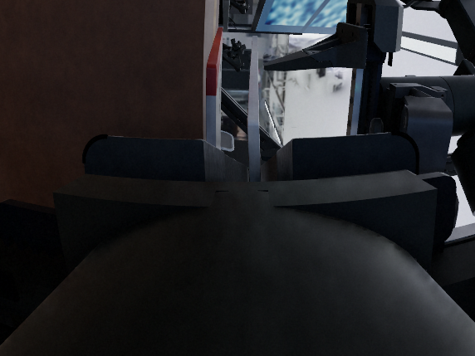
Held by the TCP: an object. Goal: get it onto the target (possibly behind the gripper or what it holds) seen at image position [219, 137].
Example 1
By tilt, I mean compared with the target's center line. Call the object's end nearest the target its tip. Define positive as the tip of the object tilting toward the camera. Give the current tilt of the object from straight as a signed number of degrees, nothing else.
-6
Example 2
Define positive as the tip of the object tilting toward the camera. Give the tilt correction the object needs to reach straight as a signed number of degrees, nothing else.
6
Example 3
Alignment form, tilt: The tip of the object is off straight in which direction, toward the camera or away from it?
The tip is off straight by 6° away from the camera.
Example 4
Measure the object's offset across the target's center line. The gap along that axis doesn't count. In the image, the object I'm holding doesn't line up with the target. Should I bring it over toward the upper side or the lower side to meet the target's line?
upper
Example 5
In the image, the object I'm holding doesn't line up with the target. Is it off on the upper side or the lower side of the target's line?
lower
